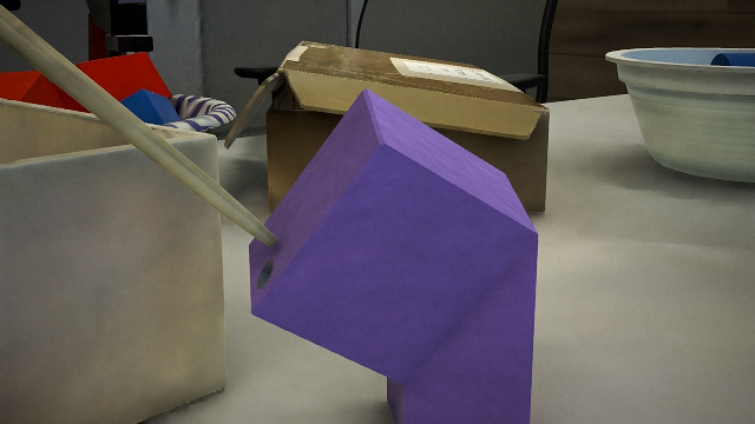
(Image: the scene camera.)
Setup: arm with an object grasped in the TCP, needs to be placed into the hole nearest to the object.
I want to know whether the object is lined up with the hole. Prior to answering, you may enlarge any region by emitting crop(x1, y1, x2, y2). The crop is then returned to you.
crop(140, 150, 320, 330)
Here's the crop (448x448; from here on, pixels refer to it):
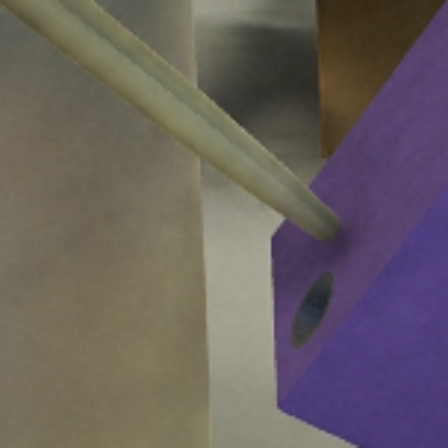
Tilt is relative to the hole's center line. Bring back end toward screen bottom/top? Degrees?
Toward screen bottom, 11°
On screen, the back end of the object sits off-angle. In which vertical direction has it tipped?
Up
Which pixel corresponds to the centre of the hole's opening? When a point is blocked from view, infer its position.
[312, 310]
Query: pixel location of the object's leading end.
[334, 233]
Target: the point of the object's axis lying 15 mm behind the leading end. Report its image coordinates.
[191, 118]
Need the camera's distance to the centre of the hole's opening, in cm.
17.9 cm
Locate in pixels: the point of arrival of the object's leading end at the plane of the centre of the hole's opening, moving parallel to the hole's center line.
[347, 239]
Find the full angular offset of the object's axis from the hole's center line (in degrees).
11 degrees
